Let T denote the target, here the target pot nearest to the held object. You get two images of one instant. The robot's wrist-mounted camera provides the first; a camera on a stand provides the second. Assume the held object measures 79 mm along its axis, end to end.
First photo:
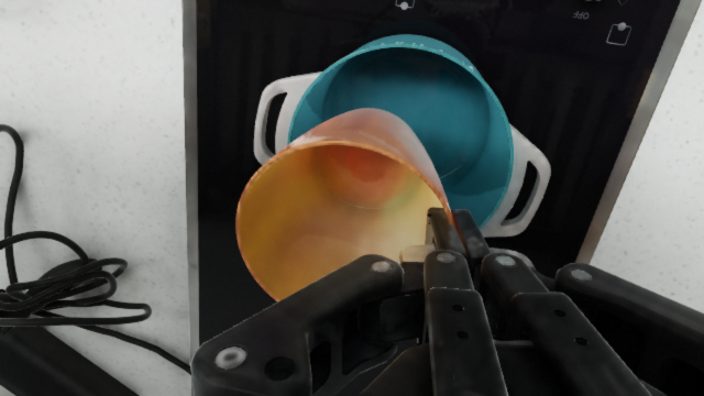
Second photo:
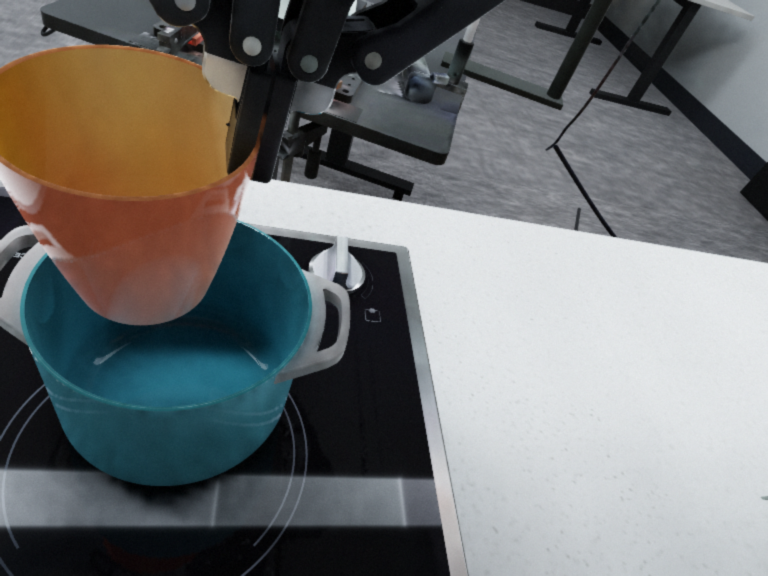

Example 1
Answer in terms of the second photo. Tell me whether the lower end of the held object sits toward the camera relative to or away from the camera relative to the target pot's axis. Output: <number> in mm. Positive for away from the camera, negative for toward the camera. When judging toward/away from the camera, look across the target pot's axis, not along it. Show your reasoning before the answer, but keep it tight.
The second photo: leading end at (146, 277), target pot at (179, 292)
The first photo: leading end at (370, 155), target pot at (396, 161)
Let g be the gap along the axis, d the offset away from the second photo's camera, and s the offset to the right in the second photo
s ≈ -12.6 mm
In the second photo it looks 6.2 mm out along the axis: 0.68 g + 0.73 d + 0.03 s = 6.2
In the first photo it looks -0.5 mm out along the axis: 0.35 g - 0.92 d - 0.2 s = -0.5
Solving: g = 4.4 mm, d = 4.9 mm
Final answer: +4.9
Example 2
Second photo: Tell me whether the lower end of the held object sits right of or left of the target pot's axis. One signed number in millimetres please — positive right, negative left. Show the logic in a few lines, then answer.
Leading end at (146, 277), target pot at (179, 292)
Gap along the axis ≈ 4.3 mm
Pushed straight in, it lands at (147, 284)
Its miss has a component of 32.1 px left
Scale that way ≈ 2.55 px/mm
Offset = 32.1 / 2.55 = 12.6 mm
Final answer: -12.6
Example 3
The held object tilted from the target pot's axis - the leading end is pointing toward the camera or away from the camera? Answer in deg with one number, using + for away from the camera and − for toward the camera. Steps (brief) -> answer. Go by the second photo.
If it were straight, the held object would be seen about 44° from end-on
It's seen about 40° from end-on
Its tail end leans 44 - 40 = 4° toward the camera, so its leading end points away from the camera
Final answer: +4
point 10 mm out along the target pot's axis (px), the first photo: (395, 168)
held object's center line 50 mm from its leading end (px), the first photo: (354, 205)
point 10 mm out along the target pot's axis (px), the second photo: (179, 275)
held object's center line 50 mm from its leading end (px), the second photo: (136, 185)
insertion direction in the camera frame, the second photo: [-0.26, 0.68, 0.68]
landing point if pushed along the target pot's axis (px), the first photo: (371, 153)
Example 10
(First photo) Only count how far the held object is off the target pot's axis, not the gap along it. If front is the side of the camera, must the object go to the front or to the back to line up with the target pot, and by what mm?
To the back, 1.1 mm.
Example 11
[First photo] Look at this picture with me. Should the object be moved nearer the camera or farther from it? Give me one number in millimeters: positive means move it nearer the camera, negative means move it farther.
-1.1 mm
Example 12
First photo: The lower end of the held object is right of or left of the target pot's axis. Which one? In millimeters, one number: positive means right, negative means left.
-13.5
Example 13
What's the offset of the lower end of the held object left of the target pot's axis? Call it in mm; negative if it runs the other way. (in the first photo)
+13.5
